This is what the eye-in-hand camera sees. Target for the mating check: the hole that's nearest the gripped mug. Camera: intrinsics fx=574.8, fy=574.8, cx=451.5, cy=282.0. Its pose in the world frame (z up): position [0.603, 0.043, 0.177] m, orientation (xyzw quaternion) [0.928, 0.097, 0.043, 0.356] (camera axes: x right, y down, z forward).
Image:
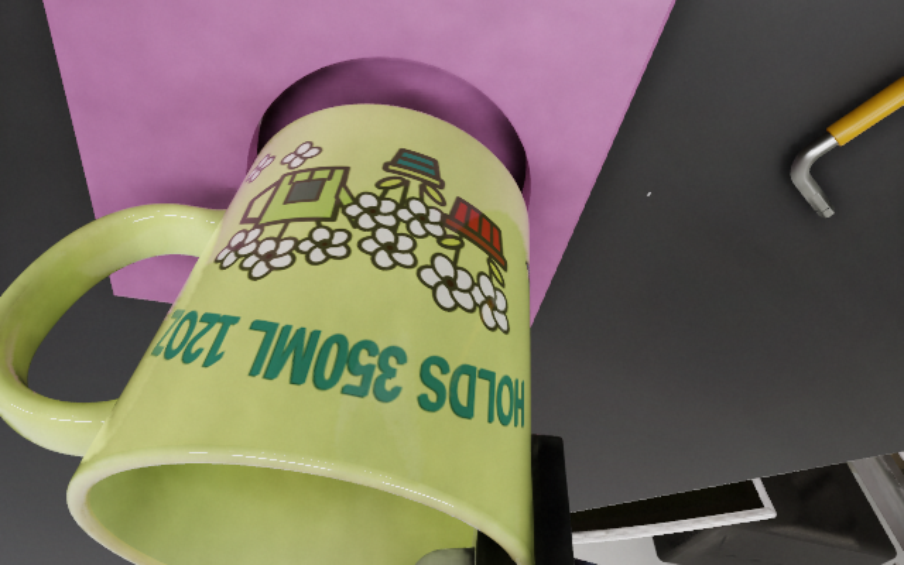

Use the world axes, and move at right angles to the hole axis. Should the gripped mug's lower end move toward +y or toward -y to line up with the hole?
+y
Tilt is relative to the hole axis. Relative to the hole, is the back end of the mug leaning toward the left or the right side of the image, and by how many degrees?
Toward the left side, 5 degrees
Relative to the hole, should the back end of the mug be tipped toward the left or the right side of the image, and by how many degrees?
Toward the right side, 5 degrees
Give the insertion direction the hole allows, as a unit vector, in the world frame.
[0.00, 0.00, -1.00]
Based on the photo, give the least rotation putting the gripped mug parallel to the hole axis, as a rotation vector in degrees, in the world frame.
[-6, 5, 0]
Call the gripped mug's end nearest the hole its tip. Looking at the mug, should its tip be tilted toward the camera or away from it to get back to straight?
away
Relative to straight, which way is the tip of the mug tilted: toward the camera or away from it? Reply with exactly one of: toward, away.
toward
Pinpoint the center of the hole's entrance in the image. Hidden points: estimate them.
(390, 197)
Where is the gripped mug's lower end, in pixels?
(389, 226)
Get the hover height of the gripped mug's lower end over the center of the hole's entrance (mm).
7 mm
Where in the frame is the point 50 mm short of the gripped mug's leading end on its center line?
(355, 362)
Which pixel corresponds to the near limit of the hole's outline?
(406, 58)
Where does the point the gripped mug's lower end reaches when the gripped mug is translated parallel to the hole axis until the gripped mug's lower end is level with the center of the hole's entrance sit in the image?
(391, 213)
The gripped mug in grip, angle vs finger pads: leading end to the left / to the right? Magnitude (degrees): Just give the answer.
0°
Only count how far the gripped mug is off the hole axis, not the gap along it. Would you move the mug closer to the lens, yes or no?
Yes
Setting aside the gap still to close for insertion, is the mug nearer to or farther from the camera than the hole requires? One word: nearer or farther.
farther
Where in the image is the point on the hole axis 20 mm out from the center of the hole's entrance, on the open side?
(385, 237)
